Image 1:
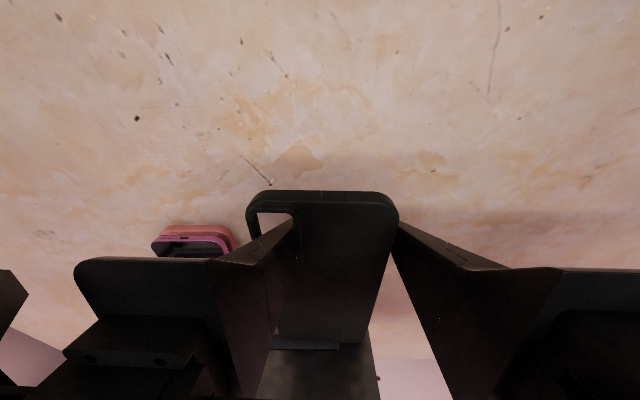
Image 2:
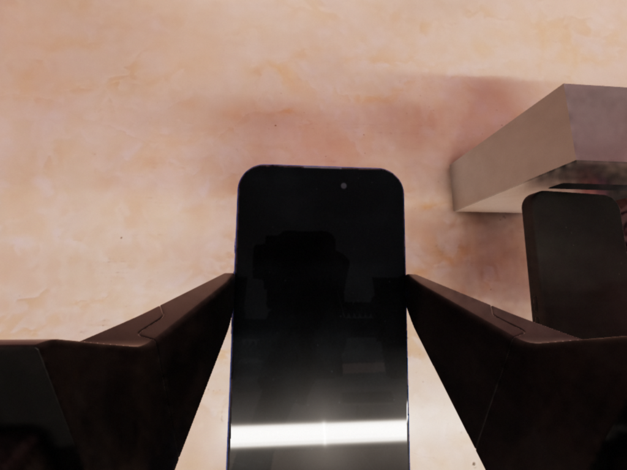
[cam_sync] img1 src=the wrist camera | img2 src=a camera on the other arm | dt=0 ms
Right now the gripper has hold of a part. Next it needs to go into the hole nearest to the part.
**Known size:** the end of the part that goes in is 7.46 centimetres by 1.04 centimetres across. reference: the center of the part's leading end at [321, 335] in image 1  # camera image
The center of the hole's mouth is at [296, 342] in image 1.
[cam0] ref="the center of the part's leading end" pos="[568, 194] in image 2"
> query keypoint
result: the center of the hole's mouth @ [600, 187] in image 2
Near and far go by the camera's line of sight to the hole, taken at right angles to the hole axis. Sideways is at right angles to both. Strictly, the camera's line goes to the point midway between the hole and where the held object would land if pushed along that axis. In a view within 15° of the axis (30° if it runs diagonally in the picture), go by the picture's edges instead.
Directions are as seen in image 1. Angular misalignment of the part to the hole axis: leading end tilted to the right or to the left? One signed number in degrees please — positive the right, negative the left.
-1.5
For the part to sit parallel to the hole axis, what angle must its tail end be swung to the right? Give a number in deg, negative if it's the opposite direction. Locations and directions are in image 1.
-1.5
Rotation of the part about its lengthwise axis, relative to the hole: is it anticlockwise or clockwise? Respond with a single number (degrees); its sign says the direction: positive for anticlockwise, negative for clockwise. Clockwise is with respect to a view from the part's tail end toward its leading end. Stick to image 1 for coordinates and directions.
-1.7
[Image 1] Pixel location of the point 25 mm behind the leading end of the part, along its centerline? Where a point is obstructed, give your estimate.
[321, 322]
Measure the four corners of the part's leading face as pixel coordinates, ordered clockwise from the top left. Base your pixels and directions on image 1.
[289, 327], [354, 330], [356, 343], [287, 340]
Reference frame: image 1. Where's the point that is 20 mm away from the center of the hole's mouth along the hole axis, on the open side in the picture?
[293, 332]
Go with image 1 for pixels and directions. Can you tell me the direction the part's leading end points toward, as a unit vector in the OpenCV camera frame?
[0.01, 0.83, 0.55]
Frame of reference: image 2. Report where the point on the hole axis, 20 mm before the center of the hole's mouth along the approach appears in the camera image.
[605, 212]
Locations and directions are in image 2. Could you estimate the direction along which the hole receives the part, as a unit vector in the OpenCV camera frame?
[0.00, -0.99, 0.16]
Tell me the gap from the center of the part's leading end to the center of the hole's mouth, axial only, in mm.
5.0
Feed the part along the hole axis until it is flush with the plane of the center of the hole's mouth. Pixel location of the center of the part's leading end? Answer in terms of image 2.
[567, 187]
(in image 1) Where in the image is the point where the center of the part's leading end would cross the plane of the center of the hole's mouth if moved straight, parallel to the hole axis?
[321, 337]
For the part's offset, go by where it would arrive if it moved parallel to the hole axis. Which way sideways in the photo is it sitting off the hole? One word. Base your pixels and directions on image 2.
left
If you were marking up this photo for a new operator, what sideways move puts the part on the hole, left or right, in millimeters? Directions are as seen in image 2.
Right, 17.3 mm
